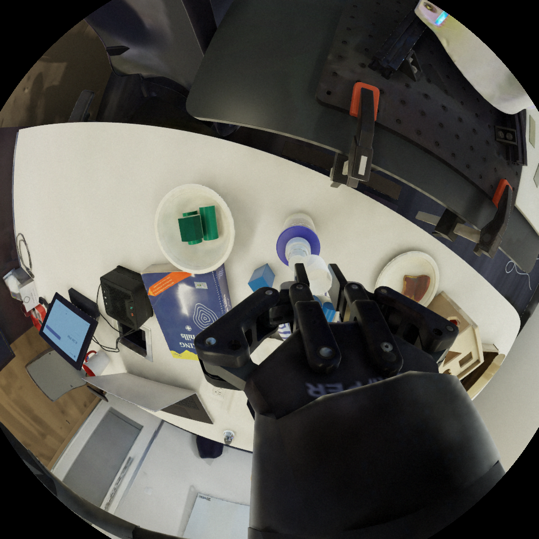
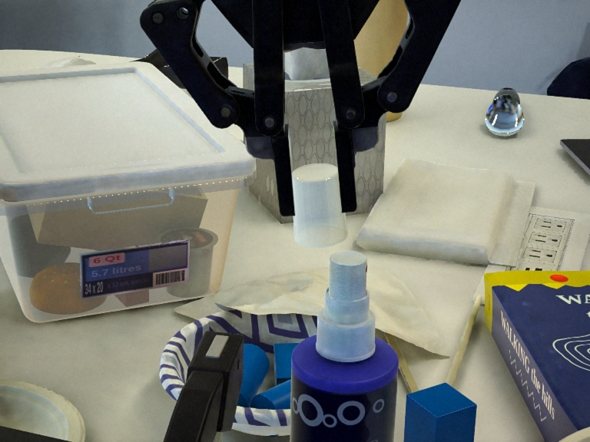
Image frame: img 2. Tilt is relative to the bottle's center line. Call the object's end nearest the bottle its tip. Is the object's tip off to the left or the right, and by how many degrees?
The right, 6.6°

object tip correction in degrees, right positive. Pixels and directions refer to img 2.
-6.6

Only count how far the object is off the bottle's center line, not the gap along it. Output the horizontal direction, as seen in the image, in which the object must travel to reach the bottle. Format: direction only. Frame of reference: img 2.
right

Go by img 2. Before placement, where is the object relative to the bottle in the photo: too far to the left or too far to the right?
It's too far to the left.

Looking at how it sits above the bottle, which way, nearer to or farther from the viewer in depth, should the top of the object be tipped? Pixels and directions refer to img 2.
Away from the viewer

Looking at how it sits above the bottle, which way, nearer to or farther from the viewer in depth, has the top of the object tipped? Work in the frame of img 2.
Toward the viewer

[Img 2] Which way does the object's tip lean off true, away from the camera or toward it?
Away
